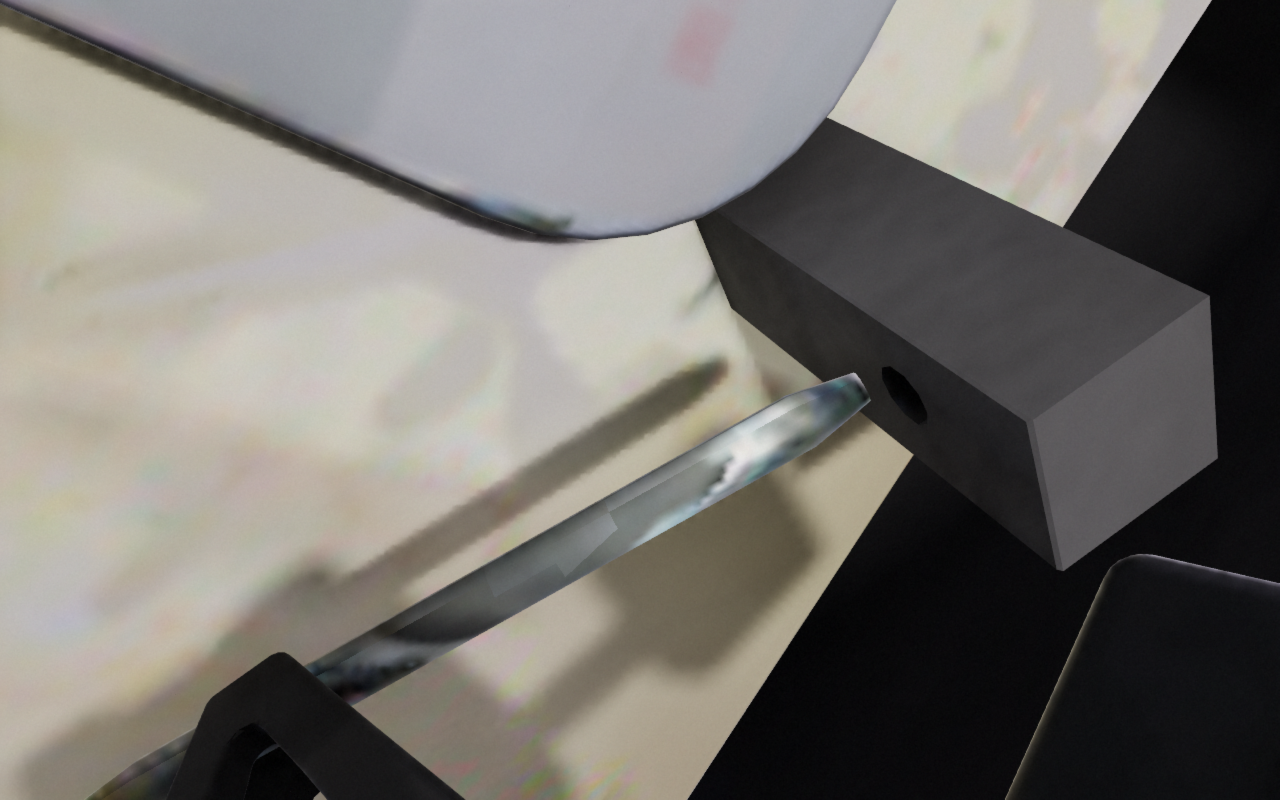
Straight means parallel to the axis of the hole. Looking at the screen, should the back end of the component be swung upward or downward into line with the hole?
downward
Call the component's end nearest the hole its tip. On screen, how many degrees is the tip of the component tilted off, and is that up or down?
5.2°, down
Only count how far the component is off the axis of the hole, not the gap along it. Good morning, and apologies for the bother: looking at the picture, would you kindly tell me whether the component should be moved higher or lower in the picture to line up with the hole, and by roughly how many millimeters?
Lower, by 4.8 mm
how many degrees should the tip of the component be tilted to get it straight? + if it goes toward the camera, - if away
-10.0°
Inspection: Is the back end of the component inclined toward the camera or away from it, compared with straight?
The back end is inclined 10.0° away from the camera.
